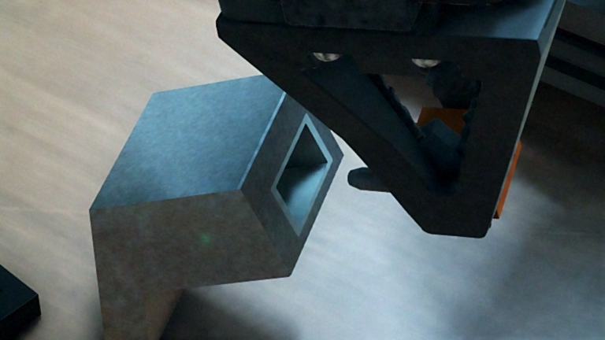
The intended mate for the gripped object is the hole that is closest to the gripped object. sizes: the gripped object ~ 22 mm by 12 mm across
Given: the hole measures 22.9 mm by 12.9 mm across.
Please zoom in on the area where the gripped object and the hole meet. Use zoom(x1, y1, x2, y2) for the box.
zoom(180, 60, 380, 260)
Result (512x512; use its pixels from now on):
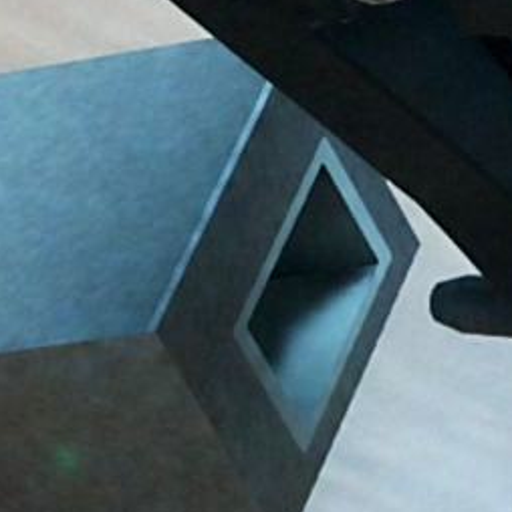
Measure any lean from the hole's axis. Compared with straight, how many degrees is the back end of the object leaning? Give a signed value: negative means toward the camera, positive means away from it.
+8°
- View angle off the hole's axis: 60°
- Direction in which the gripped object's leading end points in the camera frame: [-0.93, -0.08, 0.36]
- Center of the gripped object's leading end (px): (456, 240)
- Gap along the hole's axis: 17 mm
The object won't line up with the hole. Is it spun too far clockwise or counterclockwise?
It's spun 8° too far counterclockwise.
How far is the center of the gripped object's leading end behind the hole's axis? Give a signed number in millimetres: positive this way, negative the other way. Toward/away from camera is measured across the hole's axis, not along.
-2
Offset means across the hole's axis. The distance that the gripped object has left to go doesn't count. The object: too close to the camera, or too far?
Too close
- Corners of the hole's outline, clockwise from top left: (322, 161), (379, 262), (305, 427), (246, 326)
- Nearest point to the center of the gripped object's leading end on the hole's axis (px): (472, 271)
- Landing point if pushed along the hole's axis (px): (297, 263)
